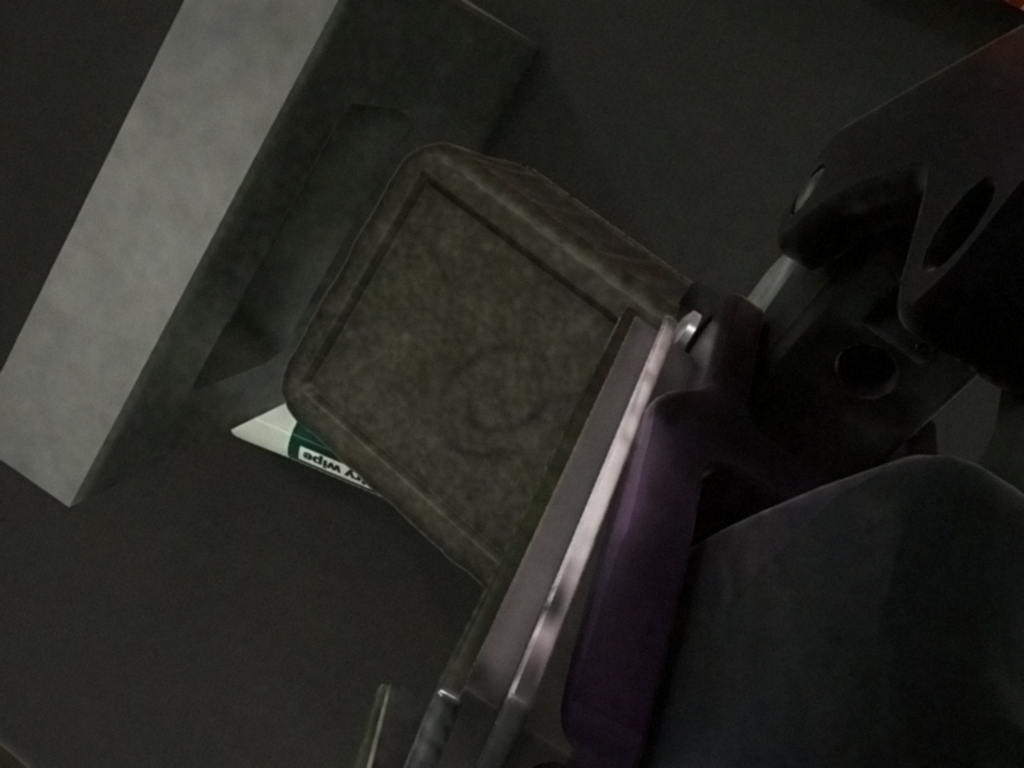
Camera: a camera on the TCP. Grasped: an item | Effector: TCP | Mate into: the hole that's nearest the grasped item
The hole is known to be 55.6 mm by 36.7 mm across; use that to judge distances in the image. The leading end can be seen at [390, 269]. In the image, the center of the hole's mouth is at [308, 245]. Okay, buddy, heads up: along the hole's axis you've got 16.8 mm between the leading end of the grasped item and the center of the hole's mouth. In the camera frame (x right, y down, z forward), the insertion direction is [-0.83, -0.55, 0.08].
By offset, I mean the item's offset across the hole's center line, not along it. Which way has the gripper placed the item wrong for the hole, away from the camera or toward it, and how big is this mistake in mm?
Toward the camera, 10.2 mm.
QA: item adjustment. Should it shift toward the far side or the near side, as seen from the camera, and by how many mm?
Far side, 10.2 mm
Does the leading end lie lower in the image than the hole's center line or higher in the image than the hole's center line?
Higher
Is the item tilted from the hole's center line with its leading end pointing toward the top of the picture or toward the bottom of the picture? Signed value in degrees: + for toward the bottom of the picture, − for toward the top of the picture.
-4.6
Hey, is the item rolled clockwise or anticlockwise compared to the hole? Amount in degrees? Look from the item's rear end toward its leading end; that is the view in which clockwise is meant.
Anticlockwise, 1.1 degrees
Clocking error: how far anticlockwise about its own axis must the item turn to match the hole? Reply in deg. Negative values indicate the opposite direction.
-1.1
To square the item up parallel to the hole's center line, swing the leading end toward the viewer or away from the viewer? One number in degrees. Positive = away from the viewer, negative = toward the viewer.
-16.1
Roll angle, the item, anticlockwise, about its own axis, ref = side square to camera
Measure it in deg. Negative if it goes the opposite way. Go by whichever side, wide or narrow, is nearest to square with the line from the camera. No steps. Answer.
16.4
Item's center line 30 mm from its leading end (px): [524, 375]
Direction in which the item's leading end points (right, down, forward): [-0.73, -0.59, 0.35]
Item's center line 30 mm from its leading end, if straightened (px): [542, 369]
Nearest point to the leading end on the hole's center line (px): [387, 297]
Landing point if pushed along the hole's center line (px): [307, 214]
